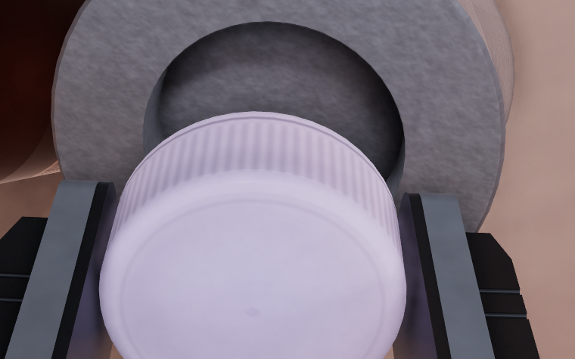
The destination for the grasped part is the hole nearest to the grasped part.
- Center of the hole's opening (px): (272, 152)
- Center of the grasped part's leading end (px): (257, 234)
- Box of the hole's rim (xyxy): [142, 22, 405, 263]
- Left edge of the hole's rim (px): (144, 116)
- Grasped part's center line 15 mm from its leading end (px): (255, 296)
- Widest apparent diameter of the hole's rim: 265 px
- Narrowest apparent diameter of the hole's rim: 239 px
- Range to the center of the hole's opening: 13.4 cm
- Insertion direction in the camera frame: [0.11, -0.51, 0.85]
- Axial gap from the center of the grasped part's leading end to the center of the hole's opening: 16 mm
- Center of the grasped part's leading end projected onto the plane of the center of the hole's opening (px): (270, 187)

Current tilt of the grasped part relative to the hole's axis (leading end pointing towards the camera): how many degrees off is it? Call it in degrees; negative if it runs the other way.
+1

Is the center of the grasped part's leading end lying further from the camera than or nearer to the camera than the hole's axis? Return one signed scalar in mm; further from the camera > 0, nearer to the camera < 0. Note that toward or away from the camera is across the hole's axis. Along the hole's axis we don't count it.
+6
